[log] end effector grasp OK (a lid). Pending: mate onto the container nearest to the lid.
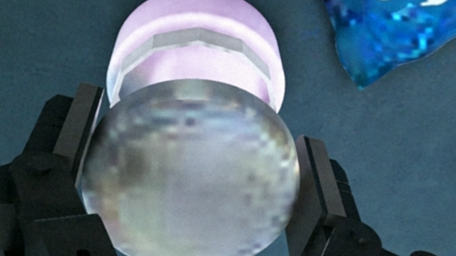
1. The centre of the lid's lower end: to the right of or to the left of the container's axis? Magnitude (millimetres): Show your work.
Leading end at (192, 170), container at (194, 111)
Gap along the axis ≈ 30.4 mm
Pushed straight on, it lands at (194, 104)
Its miss has a component of 0.3 px to the right
Scale that way ≈ 3.08 px/mm
Offset = 0.3 / 3.08 = 0.1 mm
So: 0.1 mm right
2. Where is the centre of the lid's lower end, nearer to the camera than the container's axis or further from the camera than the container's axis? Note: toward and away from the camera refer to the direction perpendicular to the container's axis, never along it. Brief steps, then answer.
Leading end at (192, 170), container at (194, 111)
Gap along the axis ≈ 30.4 mm
Pushed straight on, it lands at (194, 104)
Its miss has a component of 7.1 px nearer to the camera
Scale that way ≈ 2.4 px/mm
Offset = 7.1 / 2.4 = 3.0 mm
So: Nearer
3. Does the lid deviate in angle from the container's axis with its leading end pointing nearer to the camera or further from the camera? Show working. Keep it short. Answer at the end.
If it were straight, the lid would be seen about 44° from end-on
It's seen about 38° from end-on
Its back end leans 44 - 38 = 6° nearer to the camera, so its leading end points further from the camera
So: Further
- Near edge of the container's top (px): (196, 41)
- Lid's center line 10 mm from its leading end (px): (191, 193)
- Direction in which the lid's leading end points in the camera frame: [-0.05, -0.50, 0.87]
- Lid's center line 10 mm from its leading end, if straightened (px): (191, 196)
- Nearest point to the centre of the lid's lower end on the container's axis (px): (191, 177)
